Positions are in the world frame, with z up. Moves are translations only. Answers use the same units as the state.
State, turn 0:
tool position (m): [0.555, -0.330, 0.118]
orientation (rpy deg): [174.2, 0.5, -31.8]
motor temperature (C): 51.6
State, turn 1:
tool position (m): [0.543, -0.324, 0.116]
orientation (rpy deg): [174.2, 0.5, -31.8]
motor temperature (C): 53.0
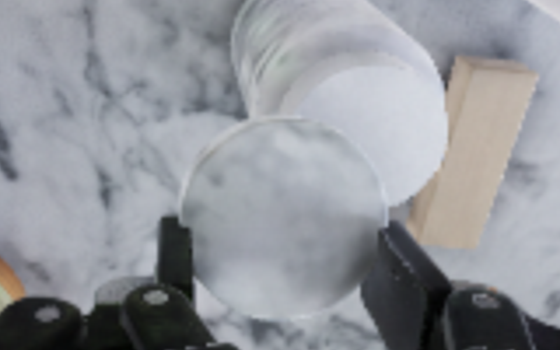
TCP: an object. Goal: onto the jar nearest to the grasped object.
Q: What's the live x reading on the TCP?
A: 0.543
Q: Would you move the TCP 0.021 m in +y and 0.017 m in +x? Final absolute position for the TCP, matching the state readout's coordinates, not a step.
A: [0.560, -0.303, 0.116]
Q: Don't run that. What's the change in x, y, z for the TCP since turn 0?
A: [-0.012, 0.006, -0.002]
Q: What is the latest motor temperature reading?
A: 53.0 C
